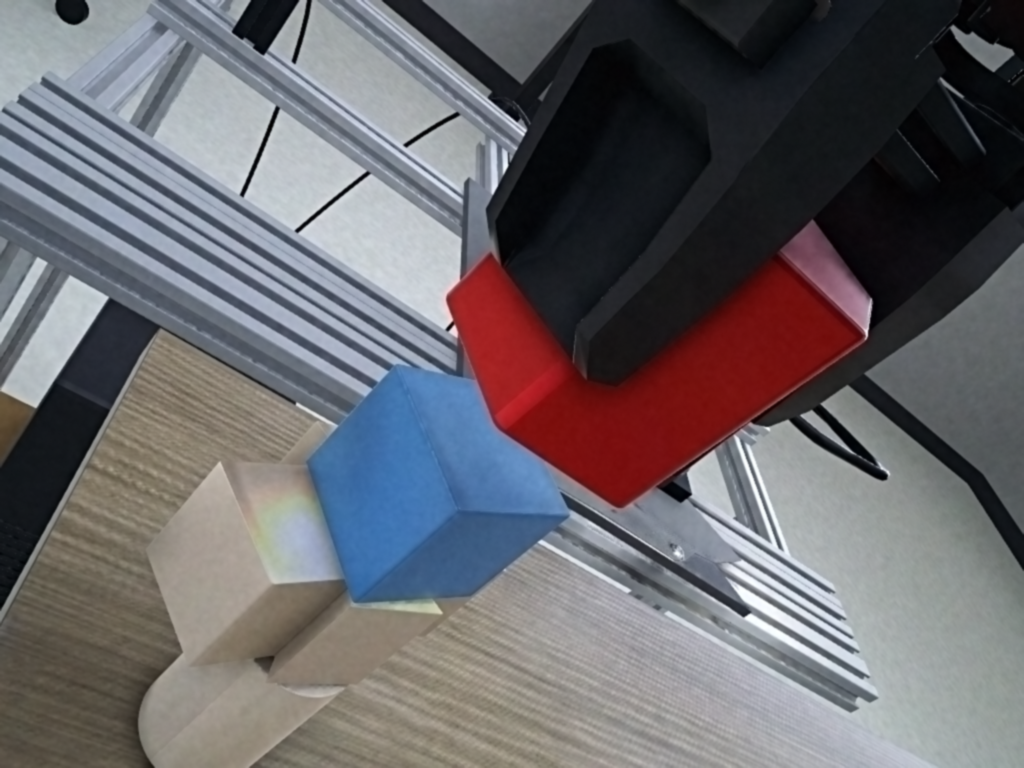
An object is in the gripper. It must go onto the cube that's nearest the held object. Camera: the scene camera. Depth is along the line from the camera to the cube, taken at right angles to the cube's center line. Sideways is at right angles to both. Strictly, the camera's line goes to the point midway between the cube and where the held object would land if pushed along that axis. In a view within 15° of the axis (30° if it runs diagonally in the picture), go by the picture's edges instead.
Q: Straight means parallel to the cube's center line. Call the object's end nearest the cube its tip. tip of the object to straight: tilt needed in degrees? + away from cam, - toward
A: -1.8°
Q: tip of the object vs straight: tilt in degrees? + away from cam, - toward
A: +1.8°
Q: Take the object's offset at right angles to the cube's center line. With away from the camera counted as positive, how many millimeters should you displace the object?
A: 12.7 mm
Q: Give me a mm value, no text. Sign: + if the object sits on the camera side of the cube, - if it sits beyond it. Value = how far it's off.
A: 12.7
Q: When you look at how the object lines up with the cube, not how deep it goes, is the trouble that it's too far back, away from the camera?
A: No
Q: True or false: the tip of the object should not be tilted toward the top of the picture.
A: True
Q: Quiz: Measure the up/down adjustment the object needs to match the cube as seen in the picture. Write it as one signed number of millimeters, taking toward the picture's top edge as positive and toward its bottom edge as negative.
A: +0.8 mm
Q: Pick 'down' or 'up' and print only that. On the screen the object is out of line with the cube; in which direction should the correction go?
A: up
